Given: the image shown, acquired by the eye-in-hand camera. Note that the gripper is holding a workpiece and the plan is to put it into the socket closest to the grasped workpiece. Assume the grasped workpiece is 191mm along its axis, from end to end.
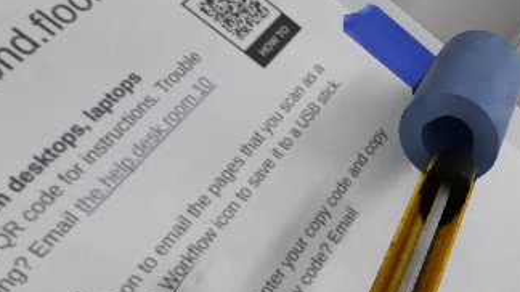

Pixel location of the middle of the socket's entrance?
(447, 140)

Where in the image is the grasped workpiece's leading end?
(454, 164)

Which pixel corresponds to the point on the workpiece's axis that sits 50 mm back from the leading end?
(411, 273)

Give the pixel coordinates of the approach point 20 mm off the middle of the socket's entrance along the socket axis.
(432, 173)

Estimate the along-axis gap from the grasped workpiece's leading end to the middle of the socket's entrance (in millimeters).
5 mm

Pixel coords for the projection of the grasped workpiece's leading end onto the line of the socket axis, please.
(444, 148)

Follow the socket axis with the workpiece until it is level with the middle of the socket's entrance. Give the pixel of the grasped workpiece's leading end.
(457, 156)

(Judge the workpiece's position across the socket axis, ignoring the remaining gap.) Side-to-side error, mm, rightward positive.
5 mm

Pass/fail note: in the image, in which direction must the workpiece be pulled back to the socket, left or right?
Left

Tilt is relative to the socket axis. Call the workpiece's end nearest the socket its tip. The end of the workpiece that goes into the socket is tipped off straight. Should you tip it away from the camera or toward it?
away

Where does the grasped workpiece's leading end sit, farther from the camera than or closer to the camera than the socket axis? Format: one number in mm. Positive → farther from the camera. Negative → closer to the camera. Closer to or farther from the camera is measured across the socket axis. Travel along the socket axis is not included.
4

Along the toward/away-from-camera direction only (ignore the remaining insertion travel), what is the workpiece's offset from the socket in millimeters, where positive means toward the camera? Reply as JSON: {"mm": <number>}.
{"mm": -4}
